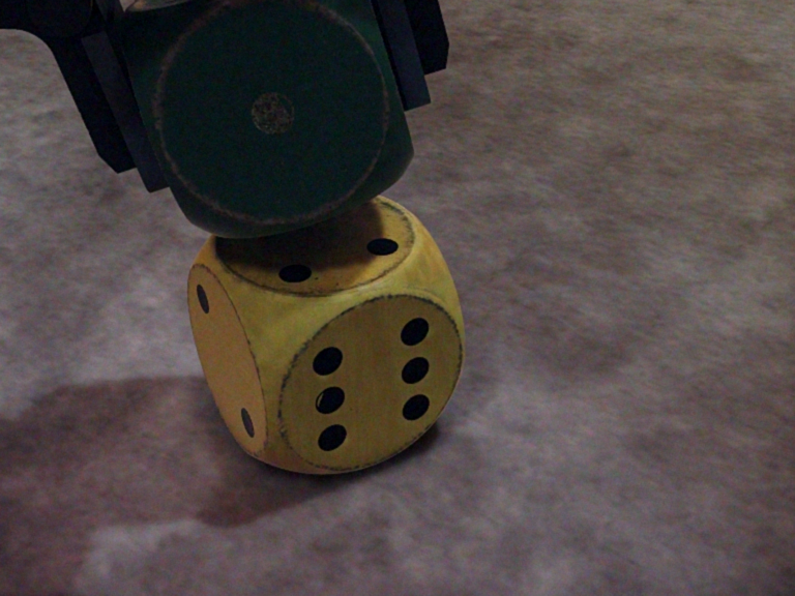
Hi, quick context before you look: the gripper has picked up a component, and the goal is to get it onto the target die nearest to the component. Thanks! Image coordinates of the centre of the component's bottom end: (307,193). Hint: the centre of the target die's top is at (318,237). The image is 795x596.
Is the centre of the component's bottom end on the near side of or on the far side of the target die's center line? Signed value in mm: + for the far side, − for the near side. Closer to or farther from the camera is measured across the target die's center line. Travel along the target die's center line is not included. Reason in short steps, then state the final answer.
Bottom at (307,193), target die at (318,237)
Gap along the axis ≈ 9.7 mm
Pushed straight on, it lands at (310,231)
Its miss has a component of 6.6 px to the far side
Scale that way ≈ 2.35 px/mm
Offset = 6.6 / 2.35 = 2.8 mm
=> 2.8

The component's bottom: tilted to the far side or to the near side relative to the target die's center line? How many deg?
13° to the near side

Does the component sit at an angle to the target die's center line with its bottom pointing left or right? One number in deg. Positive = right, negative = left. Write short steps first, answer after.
Bottom at (307,193)
30 mm back along its center line: (263,63)
If it were straight, that would be at (299,66)
The difference has a component of 36.3 px left
At about 4.82 px/mm, that's 36.3 / 4.82 = 7.5 mm
Its top leans asin(7.5 / 30) = 14° that way, so its bottom points right
=> 14

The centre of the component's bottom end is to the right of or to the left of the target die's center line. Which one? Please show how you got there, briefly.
Bottom at (307,193), target die at (318,237)
Gap along the axis ≈ 9.7 mm
Pushed straight on, it lands at (310,231)
Its miss has a component of 7.7 px left
Scale that way ≈ 4.52 px/mm
Offset = 7.7 / 4.52 = 1.7 mm
=> left
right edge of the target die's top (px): (425,231)
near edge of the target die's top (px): (322,298)
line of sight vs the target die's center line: 58°
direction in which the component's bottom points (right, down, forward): [0.29, 0.88, 0.37]
